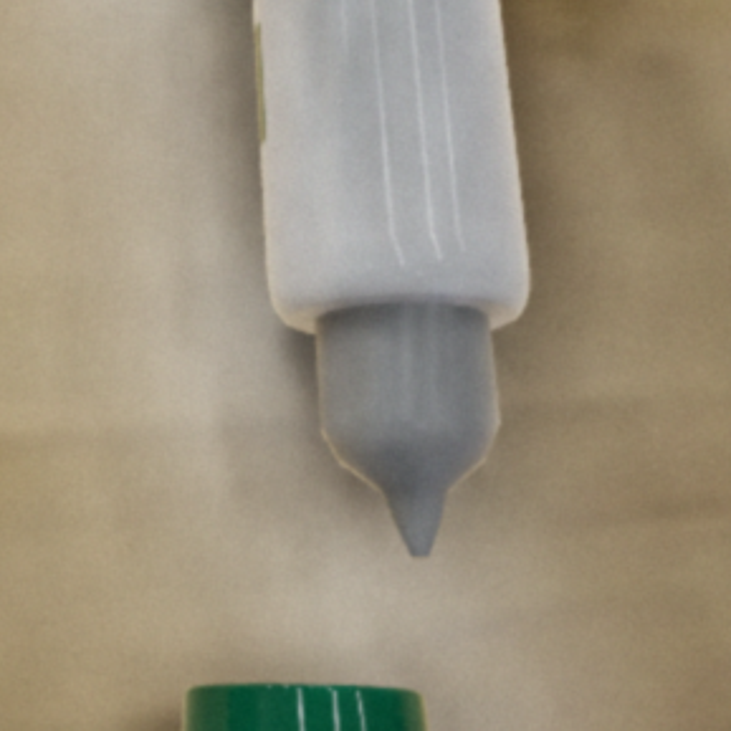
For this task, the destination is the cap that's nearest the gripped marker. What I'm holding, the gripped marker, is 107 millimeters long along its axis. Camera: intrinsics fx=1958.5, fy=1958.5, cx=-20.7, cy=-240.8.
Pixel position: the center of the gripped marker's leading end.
[420, 557]
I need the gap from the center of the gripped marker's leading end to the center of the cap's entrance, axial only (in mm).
7.8 mm
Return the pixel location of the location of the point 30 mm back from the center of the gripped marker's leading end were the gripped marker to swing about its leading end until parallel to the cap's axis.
[385, 107]
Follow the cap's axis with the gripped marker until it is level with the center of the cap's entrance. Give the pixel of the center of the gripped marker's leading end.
[430, 691]
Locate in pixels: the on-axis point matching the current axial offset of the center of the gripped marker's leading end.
[296, 557]
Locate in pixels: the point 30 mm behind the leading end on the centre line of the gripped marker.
[382, 106]
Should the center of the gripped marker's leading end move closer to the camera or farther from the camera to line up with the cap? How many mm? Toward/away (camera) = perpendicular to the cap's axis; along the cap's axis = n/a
Unclear from this view: probably between 3.0 mm closer and 9.0 mm farther. I'd look again from closer, or from another side.
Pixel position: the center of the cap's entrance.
[302, 690]
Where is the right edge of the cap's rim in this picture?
[413, 691]
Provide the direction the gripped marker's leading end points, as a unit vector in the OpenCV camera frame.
[-0.01, 0.89, -0.46]
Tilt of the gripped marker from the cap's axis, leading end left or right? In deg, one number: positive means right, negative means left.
0
